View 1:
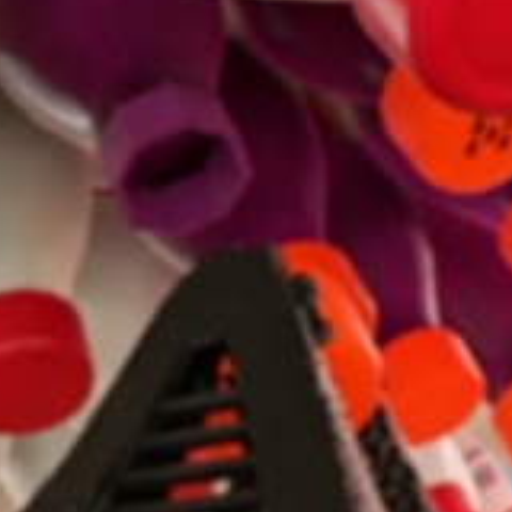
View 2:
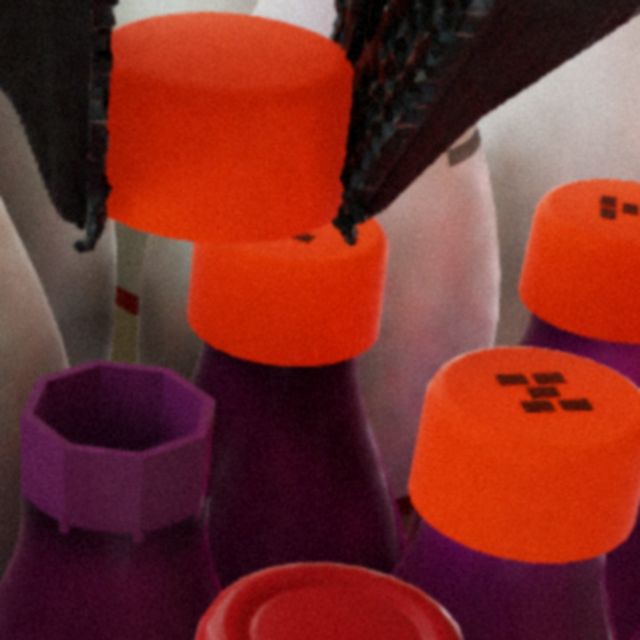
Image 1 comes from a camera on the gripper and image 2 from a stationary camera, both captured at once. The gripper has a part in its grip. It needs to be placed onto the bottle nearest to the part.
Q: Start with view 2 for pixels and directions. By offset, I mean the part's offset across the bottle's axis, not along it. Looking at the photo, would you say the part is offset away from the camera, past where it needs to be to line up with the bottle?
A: No
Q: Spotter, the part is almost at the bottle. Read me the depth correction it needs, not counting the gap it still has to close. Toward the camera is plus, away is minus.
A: -1 mm
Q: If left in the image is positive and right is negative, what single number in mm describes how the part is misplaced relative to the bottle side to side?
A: -10 mm
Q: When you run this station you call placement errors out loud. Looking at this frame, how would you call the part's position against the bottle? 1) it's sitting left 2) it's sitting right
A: 2
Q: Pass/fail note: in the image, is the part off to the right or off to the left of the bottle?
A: Off to the right
